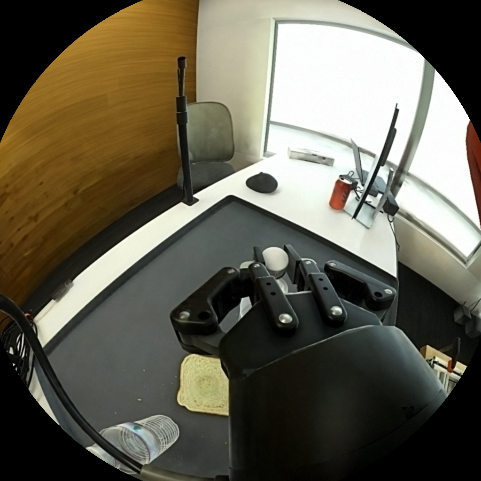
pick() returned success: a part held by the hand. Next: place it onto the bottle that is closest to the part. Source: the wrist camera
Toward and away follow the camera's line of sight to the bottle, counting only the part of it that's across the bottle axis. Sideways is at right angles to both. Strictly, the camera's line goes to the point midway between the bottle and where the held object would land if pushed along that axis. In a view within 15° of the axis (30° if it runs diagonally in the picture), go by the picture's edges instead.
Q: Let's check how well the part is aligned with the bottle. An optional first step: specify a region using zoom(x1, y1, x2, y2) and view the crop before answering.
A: zoom(220, 250, 320, 350)
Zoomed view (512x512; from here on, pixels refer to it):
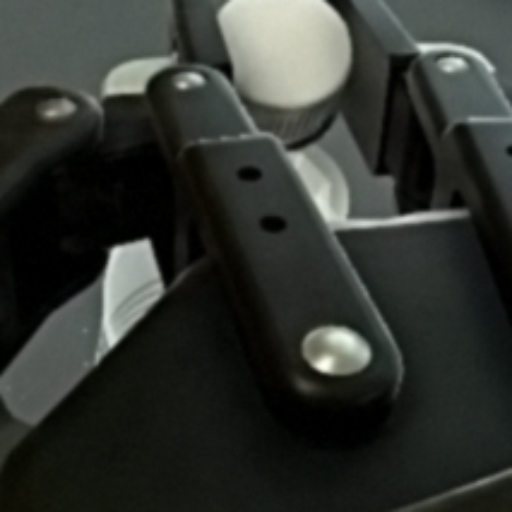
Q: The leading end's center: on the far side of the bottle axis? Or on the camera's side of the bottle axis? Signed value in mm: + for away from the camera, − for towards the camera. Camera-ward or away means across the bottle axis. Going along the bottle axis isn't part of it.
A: 13
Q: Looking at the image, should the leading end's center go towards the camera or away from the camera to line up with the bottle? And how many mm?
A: towards, 13 mm
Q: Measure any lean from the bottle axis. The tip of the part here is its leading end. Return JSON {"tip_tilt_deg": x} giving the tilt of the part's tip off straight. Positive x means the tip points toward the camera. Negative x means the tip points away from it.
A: {"tip_tilt_deg": -8}
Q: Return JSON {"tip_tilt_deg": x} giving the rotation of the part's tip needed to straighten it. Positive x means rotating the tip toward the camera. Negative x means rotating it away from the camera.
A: {"tip_tilt_deg": 8}
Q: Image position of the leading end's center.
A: (269, 88)
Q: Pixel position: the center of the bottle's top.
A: (278, 194)
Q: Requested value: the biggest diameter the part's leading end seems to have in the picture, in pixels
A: 146 px
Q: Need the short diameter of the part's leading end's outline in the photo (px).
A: 127 px
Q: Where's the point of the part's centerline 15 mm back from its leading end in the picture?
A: (281, 47)
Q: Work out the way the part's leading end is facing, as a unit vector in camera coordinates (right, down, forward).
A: [0.01, 0.60, 0.80]
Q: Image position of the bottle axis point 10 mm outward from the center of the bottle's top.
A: (289, 167)
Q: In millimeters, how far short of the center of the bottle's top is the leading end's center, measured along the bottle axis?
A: 13 mm
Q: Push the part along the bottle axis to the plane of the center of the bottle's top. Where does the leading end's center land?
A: (256, 128)
